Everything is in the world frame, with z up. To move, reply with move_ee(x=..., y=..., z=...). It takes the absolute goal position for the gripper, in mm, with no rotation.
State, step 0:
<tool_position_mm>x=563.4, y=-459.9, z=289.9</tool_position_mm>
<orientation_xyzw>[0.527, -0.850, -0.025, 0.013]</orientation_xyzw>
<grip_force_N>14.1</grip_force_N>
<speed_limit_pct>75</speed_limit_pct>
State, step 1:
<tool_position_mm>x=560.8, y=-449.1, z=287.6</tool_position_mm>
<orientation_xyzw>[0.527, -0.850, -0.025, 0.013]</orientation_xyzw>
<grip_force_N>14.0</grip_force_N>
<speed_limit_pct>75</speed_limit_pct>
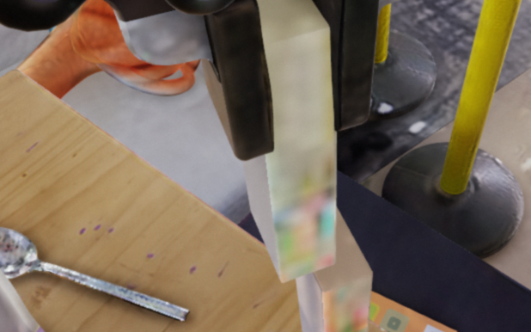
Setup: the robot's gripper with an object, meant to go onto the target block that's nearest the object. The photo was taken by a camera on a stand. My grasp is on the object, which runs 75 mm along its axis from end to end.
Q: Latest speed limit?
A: 75%

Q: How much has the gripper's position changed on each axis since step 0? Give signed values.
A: x=-2.6, y=10.8, z=-2.3

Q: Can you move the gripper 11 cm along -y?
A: move_ee(x=560.8, y=-559.1, z=287.6)

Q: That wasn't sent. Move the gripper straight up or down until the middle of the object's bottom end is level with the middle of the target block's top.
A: move_ee(x=560.8, y=-449.1, z=277.6)
